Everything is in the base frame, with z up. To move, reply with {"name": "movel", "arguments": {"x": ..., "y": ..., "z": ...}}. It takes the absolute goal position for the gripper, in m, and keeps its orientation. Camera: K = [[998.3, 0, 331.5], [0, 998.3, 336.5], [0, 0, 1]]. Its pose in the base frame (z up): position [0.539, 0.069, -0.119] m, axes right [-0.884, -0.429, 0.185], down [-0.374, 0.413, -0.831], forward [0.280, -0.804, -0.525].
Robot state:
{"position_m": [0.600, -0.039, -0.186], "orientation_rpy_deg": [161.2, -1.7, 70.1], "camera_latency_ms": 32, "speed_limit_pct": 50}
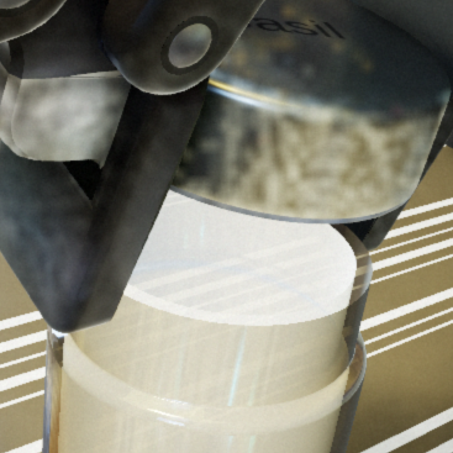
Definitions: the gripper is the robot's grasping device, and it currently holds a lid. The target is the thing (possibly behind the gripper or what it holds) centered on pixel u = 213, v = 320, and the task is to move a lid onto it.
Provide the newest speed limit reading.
50%
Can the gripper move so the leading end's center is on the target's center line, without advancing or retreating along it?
{"name": "movel", "arguments": {"x": 0.600, "y": -0.037, "z": -0.186}}
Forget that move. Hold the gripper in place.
{"name": "movel", "arguments": {"x": 0.600, "y": -0.039, "z": -0.186}}
